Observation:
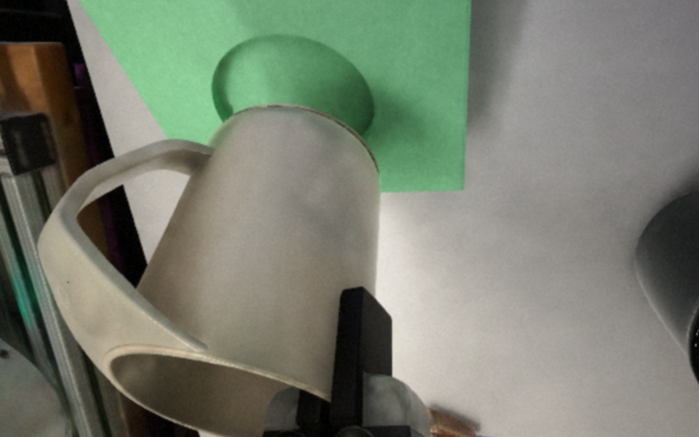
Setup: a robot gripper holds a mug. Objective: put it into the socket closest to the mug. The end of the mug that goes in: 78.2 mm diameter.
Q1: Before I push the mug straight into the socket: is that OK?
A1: Not yet. Swing the mug's rear end 2° further from the camera, pivoting on its leading end. Move the mug 9 mm to the left and 3 mm further from the camera. Then guide it straight in.
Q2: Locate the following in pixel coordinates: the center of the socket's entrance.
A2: [292, 110]
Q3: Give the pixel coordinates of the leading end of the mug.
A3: [294, 173]
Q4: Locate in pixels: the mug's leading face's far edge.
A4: [279, 222]
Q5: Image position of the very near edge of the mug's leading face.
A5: [314, 107]
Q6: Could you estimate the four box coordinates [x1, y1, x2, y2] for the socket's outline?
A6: [212, 34, 374, 168]
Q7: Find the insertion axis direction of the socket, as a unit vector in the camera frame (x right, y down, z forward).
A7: [0.14, -0.79, 0.60]
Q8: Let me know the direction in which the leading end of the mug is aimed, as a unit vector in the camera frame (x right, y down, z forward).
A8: [0.13, -0.77, 0.63]
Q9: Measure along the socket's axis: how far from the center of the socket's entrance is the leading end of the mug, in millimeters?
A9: 43 mm
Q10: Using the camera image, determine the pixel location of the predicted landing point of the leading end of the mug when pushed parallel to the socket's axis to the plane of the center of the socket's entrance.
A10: [310, 111]
